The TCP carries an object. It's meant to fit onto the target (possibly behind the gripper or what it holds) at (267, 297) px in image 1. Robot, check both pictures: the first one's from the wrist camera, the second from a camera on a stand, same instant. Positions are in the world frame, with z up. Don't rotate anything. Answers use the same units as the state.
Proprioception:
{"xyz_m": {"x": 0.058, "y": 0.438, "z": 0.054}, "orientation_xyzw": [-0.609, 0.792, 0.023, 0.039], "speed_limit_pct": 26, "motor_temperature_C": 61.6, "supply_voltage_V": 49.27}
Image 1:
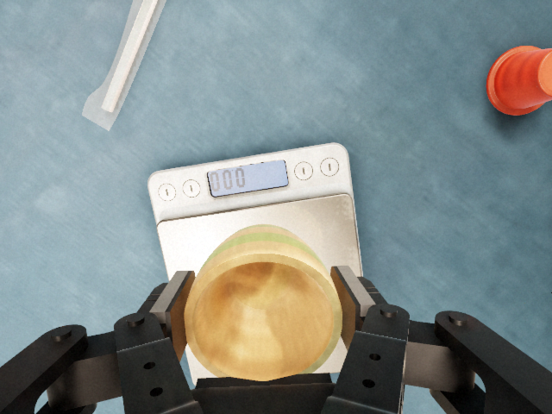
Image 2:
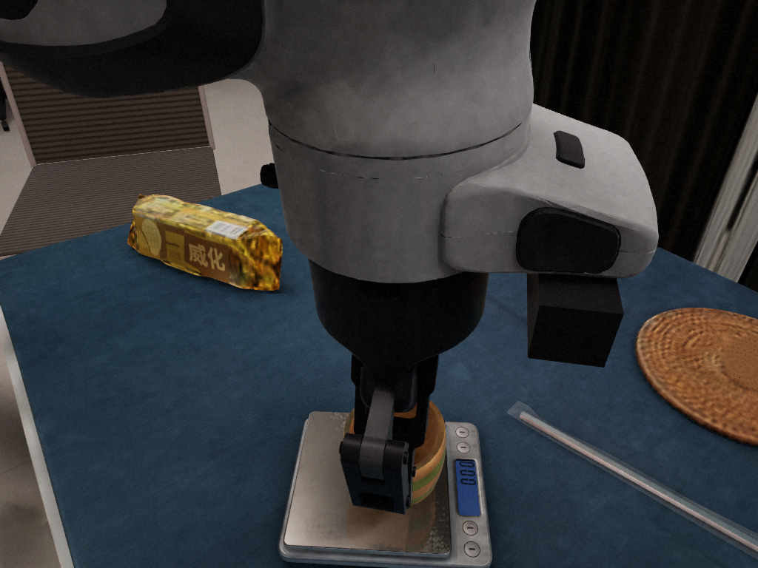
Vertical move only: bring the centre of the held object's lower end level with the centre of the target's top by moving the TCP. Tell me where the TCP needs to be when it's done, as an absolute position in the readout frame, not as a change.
{"x": 0.058, "y": 0.438, "z": 0.048}
